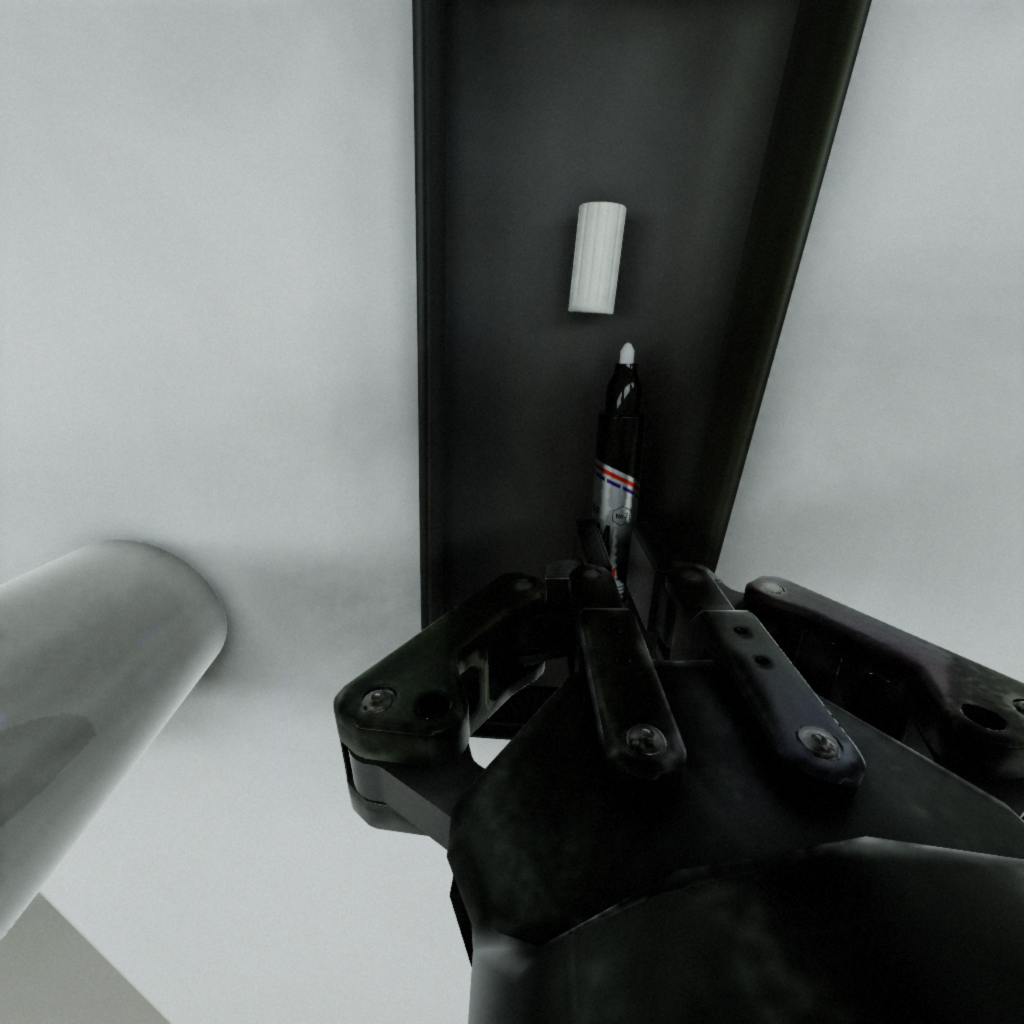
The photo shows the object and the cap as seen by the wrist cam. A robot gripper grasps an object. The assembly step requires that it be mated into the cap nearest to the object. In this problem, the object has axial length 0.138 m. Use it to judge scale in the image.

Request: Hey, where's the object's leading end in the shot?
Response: [628, 342]
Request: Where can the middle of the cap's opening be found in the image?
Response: [590, 312]
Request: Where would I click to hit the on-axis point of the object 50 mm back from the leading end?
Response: [615, 498]
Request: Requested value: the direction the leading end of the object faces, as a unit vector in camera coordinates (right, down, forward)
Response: [0.00, -0.93, -0.36]
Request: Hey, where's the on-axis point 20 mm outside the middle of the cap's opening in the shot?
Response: [582, 380]
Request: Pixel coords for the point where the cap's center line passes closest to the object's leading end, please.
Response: [587, 338]
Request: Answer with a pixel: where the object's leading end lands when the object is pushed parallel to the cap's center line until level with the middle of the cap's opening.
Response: [632, 315]
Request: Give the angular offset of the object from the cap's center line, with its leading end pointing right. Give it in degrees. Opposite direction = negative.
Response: -4
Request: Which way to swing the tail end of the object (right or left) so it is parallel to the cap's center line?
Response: left
